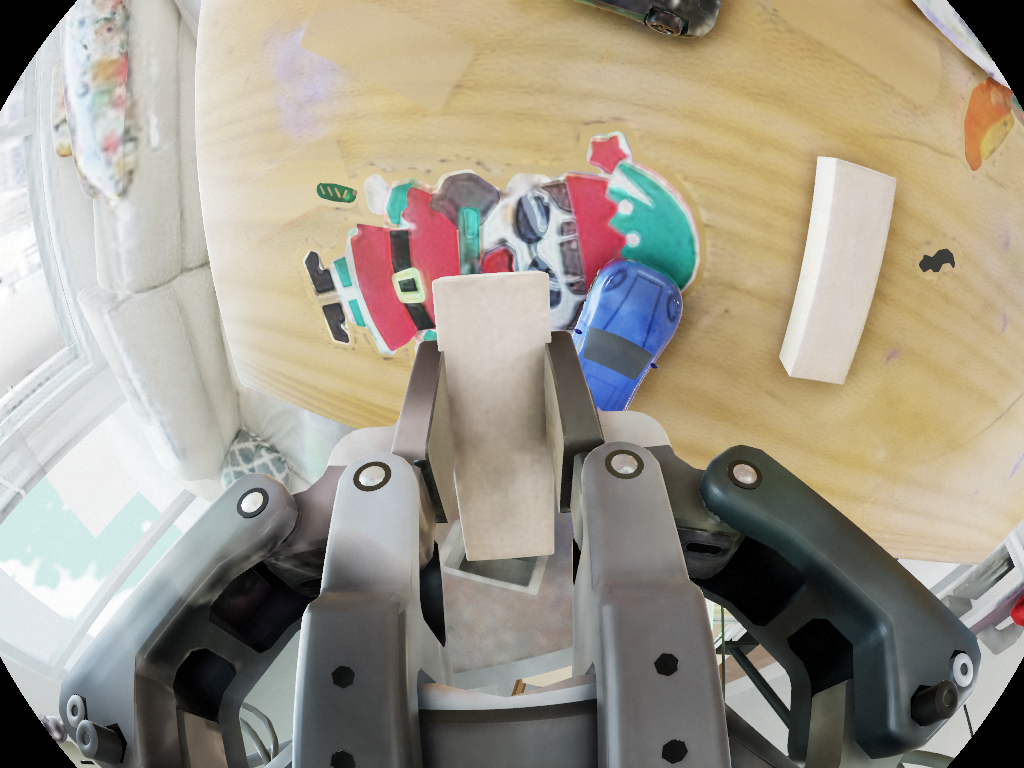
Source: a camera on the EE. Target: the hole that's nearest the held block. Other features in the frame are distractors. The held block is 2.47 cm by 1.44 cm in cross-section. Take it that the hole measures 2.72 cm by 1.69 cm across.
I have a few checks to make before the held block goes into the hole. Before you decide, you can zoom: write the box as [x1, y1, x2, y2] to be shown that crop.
[240, 110, 770, 640]
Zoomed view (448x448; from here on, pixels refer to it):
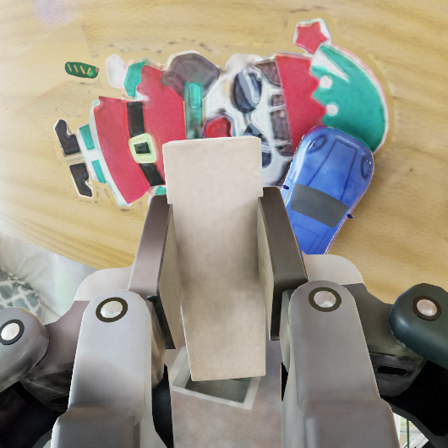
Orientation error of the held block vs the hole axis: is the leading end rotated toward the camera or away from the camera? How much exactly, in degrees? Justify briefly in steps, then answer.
Leading end at (227,365)
50 mm back along its center line: (217,229)
If it were straight, that would be at (217,251)
The difference has a component of 26.9 px away from the camera
At about 2.12 px/mm, that's 26.9 / 2.12 = 12.7 mm
Its back end leans asin(12.7 / 50) = 15° that way, so its leading end points toward the camera
=> 15° toward
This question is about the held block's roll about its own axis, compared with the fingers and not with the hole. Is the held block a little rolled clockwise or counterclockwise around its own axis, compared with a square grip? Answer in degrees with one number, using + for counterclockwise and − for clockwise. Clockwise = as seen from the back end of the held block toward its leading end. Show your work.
Across its leading end, its midline runs from (192,368) to (262,362)
Square in the fingers, that would run from (192,367) to (263,363)
So it's rolled about 2° counterclockwise
=> 2
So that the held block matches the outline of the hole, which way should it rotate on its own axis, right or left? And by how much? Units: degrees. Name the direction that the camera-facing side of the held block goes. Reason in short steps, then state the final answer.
Across its leading end, its midline runs from (192,368) to (262,362)
Matched to the hole, that would run from (195,360) to (262,371)
So it's rolled about 21° right
=> 21° left
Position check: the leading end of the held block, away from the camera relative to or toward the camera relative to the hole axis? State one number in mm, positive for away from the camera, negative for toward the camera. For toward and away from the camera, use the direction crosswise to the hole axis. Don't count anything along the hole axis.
-1.9
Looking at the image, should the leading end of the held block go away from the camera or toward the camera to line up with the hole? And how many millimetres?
1.9 mm away
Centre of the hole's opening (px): (214,376)
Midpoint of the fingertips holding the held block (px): (217,219)
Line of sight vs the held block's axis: 49°
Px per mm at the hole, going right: 2.7
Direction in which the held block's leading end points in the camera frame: [0.05, 0.95, 0.32]
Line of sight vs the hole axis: 33°
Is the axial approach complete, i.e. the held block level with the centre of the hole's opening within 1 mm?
No
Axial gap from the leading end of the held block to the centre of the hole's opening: 8.6 mm
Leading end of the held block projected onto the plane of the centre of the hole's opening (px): (228,378)
